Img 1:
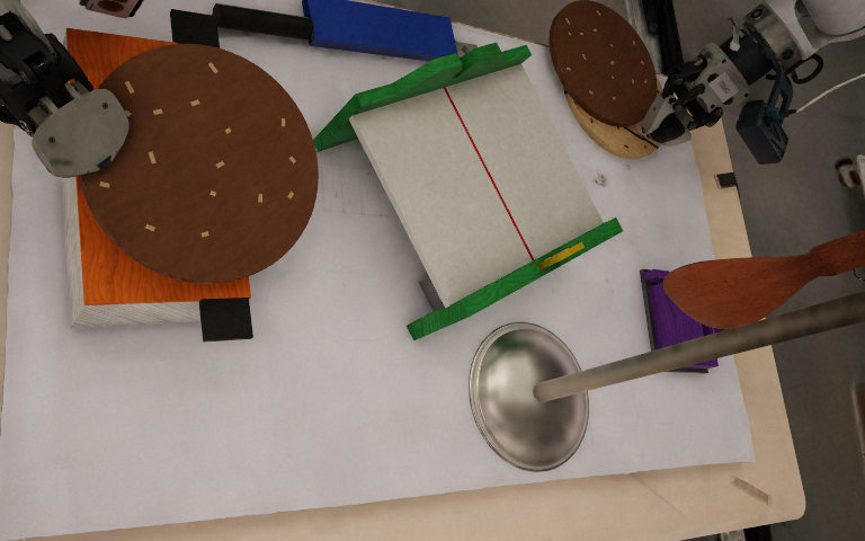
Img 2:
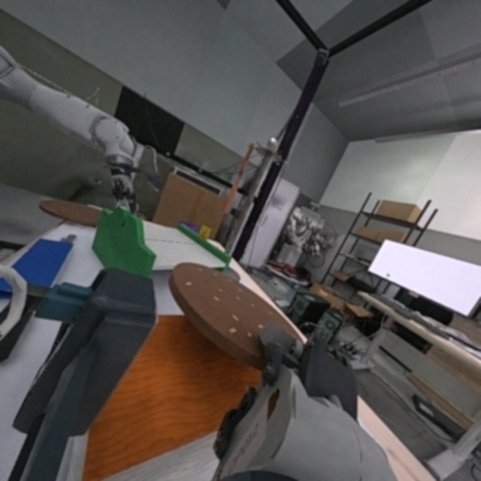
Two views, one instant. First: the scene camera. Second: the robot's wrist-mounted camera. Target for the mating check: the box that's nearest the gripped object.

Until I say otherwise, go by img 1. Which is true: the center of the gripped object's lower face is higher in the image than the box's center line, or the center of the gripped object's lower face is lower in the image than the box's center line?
Lower

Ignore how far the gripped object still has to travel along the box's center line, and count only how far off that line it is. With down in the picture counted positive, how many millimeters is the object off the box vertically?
10 mm

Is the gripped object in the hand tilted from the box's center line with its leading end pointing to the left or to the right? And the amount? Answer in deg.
4 deg left

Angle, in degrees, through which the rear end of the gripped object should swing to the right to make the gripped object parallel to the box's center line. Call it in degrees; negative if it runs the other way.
-4

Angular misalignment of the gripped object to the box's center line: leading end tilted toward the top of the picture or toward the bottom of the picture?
Up

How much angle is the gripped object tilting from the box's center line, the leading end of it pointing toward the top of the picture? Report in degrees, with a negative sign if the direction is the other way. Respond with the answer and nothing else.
+11
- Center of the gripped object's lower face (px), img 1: (204, 165)
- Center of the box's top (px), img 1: (160, 164)
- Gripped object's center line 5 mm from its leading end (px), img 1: (207, 163)
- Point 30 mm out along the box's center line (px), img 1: (169, 147)
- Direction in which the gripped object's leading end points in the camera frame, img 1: [-0.56, 0.09, 0.83]
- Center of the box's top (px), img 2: (221, 352)
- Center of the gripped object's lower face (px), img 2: (237, 309)
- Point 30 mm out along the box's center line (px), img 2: (232, 328)
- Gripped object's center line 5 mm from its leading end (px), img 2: (239, 305)
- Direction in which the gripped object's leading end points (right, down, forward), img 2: [-0.53, 0.85, 0.02]
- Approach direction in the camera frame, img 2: [-0.40, 0.90, 0.17]
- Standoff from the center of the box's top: 37 mm
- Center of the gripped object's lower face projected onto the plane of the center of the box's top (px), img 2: (224, 335)
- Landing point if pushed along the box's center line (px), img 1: (191, 184)

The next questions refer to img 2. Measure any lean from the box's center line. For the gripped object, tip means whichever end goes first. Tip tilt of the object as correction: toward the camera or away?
As correction, the tip should be tilted 9° away from the camera.

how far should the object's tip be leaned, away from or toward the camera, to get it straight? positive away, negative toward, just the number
+9°
